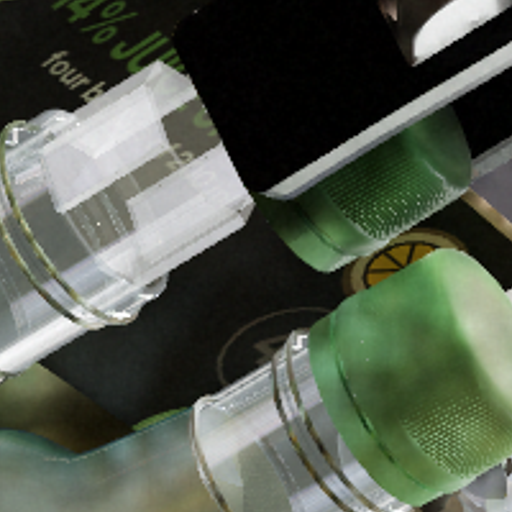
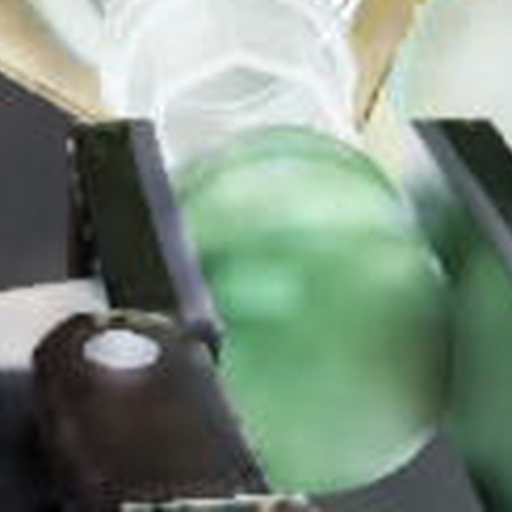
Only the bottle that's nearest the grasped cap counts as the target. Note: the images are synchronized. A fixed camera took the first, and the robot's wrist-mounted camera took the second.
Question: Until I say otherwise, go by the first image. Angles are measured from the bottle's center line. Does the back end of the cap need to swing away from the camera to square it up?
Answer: No
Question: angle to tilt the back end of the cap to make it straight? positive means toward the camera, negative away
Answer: +4°
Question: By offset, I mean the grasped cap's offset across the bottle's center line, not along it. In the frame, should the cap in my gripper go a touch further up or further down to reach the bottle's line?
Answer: up
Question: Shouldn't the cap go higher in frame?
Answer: Yes
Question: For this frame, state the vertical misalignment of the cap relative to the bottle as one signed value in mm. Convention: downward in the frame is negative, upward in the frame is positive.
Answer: -7.1 mm
